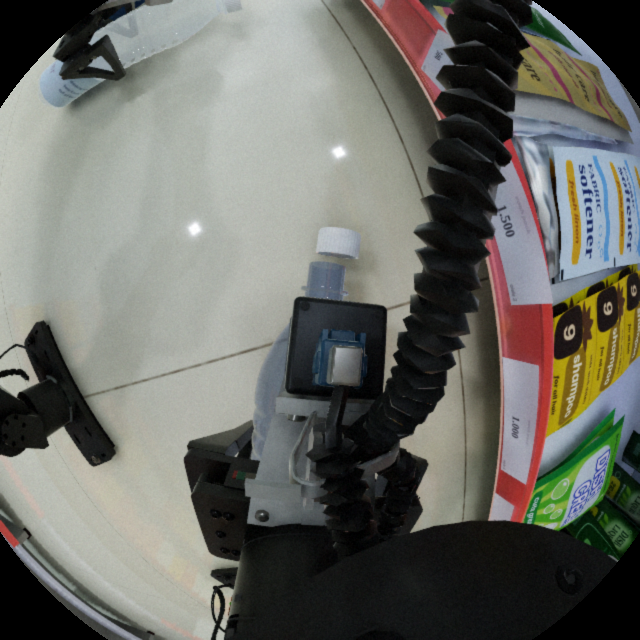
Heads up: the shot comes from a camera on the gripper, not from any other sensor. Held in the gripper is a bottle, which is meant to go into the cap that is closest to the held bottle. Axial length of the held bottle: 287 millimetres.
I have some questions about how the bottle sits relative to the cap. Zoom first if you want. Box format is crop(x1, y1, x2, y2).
crop(270, 220, 390, 340)
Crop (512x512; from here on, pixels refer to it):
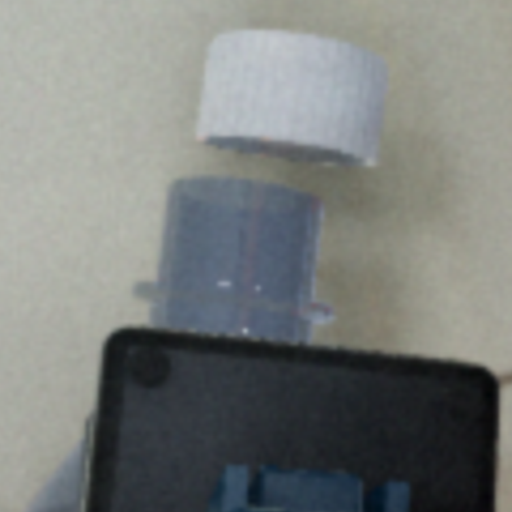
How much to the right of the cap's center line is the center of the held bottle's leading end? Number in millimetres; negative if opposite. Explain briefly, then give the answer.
Leading end at (245, 195), cap at (286, 150)
Gap along the axis ≈ 8.7 mm
Pushed straight in, it lands at (253, 142)
Its miss has a component of 34.0 px to the left
Scale that way ≈ 6.19 px/mm
Offset = 34.0 / 6.19 = 5.5 mm
Answer: -5.5
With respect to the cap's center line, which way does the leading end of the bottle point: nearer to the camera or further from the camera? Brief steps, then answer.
If it were straight, the bottle would be seen about 87° from end-on
It's seen about 78° from end-on
Its rear end leans 87 - 78 = 9° nearer to the camera, so its leading end points further from the camera
Answer: further
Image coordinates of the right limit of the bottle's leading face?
(323, 205)
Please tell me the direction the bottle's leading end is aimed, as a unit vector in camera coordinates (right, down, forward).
[0.12, -0.99, 0.00]
